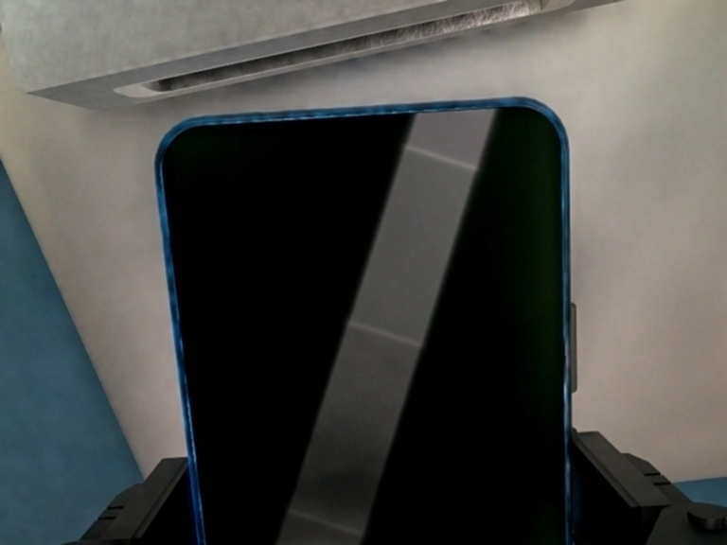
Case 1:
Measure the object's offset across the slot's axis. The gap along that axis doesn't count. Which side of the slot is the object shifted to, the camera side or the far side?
The camera side, 5.8 mm.

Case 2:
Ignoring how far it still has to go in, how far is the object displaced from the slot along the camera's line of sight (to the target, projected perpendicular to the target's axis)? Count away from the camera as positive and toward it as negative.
-5.8 mm

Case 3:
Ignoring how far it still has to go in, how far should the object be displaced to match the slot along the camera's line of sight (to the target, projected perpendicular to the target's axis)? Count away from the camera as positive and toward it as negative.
+5.8 mm

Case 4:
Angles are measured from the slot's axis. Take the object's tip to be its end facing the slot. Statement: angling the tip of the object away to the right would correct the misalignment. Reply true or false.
false

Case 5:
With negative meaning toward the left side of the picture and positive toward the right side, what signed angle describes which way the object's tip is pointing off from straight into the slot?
+7°

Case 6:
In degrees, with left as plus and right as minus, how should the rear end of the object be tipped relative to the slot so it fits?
-7°

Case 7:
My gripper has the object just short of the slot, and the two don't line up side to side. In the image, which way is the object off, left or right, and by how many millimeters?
Right, 0.8 mm

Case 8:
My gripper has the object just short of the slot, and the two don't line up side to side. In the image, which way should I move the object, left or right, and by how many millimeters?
Left, 0.8 mm

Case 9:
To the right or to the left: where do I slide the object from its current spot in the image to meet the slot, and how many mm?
To the left, 0.8 mm

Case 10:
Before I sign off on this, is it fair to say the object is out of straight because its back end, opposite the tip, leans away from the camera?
Yes

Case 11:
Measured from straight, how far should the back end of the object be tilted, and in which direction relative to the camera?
3°, toward the camera

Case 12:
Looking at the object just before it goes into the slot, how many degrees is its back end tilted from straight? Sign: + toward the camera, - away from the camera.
-3°
